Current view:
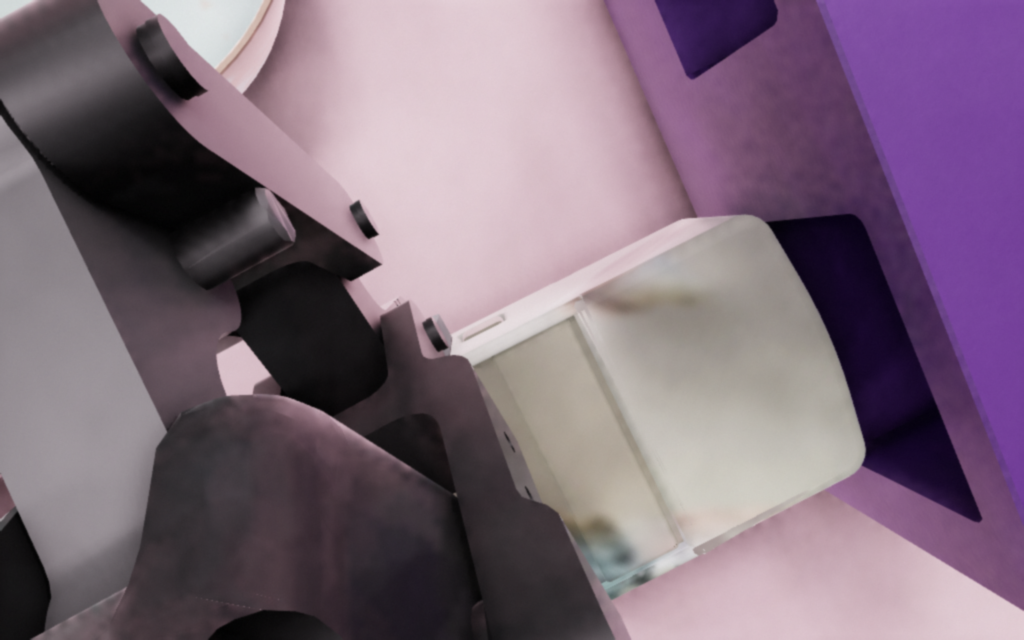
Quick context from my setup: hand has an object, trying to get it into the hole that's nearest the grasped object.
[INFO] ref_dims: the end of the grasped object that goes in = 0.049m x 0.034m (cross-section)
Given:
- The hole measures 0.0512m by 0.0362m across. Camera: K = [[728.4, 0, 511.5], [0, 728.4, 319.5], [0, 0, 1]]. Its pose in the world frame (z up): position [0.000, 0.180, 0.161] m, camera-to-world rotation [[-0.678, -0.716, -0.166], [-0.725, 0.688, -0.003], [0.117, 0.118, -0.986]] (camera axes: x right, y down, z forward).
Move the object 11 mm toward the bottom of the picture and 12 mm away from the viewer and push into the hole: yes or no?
No. That move goes the wrong way. Tilt the object's rear end 2° toward the viewer, pivoting on its leading end. Move the object 11 mm toward the bottom of the picture and 12 mm toward the viewer. Then guide it straight in.
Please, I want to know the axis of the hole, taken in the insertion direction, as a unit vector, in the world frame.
[-0.31, -0.95, 0.00]
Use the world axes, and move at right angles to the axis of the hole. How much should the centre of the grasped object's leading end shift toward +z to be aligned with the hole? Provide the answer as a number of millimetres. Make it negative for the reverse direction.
15
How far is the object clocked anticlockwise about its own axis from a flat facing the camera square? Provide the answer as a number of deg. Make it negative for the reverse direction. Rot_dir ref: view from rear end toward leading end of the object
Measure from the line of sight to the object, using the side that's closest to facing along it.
-18
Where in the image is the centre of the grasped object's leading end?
(786, 321)
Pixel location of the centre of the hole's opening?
(853, 357)
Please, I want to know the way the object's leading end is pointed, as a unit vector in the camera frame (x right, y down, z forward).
[0.89, -0.45, 0.02]
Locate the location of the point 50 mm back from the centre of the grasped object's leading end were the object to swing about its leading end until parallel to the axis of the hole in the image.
(548, 440)
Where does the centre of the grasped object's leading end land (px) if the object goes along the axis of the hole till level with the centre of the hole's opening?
(797, 316)
